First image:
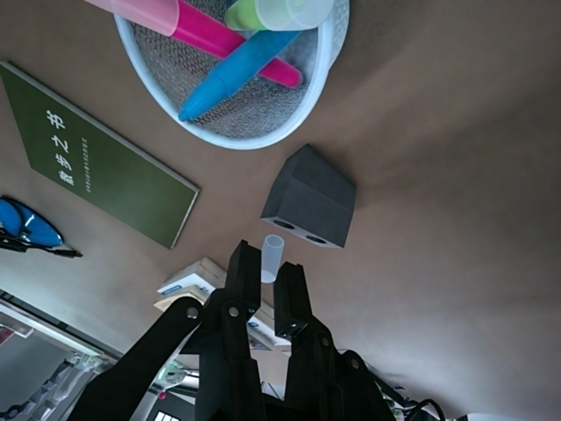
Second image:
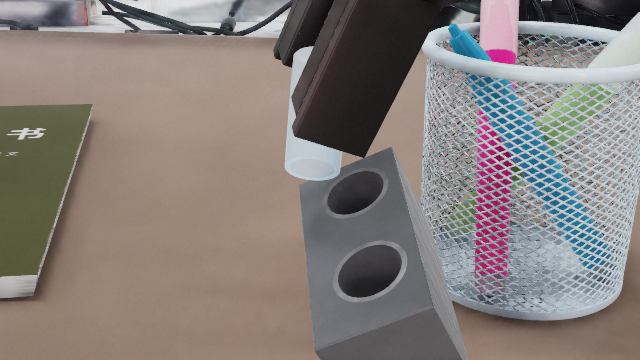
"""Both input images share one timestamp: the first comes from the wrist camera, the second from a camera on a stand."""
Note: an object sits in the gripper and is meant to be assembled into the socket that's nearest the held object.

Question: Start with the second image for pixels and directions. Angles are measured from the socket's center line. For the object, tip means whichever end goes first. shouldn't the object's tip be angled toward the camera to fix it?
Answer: no
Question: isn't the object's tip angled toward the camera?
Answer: yes
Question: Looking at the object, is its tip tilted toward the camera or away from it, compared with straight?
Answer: toward
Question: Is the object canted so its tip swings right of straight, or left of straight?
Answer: Left
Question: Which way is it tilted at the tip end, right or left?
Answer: left
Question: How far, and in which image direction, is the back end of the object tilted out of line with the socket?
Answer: 32.0° to the right
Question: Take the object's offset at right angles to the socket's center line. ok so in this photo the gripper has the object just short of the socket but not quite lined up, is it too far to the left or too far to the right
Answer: too far to the left
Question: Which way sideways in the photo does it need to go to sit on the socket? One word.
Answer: right
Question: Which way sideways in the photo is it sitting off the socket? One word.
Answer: left
